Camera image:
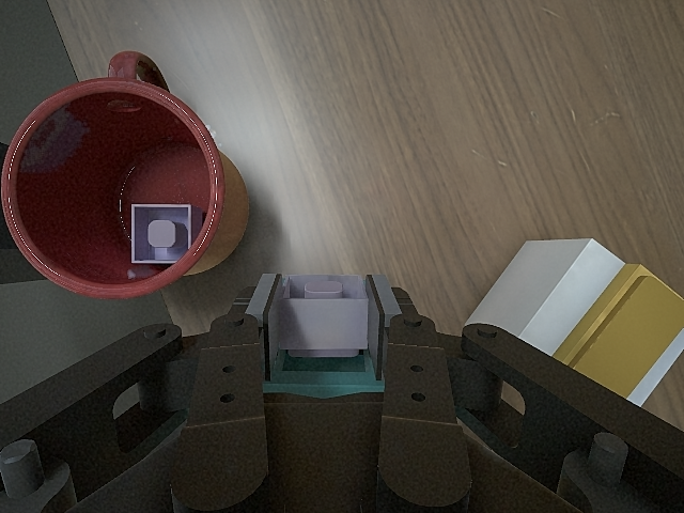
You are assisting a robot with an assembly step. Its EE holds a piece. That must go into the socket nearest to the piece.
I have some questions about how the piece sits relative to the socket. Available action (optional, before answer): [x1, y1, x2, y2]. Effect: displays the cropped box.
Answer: [240, 220, 420, 400]
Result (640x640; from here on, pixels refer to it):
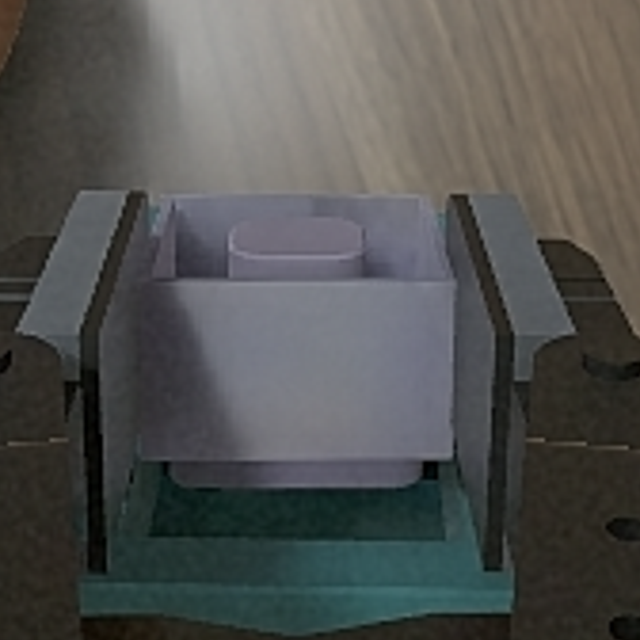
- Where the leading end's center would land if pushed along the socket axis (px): (296, 451)
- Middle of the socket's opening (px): (298, 449)
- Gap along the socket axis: 2.0 mm
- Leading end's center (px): (296, 435)
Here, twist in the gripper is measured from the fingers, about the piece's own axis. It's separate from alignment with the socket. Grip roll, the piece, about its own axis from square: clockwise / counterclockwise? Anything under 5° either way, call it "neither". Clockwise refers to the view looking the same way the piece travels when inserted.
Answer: neither
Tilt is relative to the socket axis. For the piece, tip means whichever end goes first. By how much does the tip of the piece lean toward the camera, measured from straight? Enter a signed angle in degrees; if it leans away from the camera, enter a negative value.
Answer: 5°
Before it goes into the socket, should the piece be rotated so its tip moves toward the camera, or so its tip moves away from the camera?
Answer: It should be rotated so its tip moves away from the camera.
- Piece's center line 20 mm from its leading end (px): (297, 266)
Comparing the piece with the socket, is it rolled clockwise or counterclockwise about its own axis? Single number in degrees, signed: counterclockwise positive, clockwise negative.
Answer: 2
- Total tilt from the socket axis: 5°
